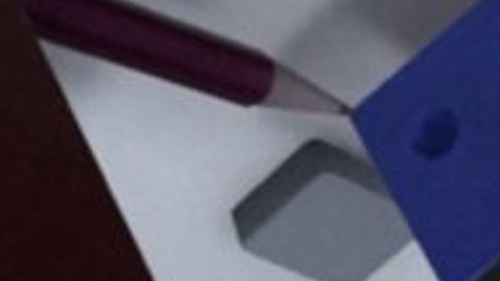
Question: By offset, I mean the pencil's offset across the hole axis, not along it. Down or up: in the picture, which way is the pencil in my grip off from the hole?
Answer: down

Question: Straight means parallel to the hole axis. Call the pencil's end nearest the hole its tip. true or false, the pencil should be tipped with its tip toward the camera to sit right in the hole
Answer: false

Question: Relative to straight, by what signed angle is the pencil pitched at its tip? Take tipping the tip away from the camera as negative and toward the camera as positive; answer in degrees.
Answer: +7°

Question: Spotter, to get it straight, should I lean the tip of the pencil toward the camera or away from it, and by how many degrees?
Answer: Away from the camera, 7°
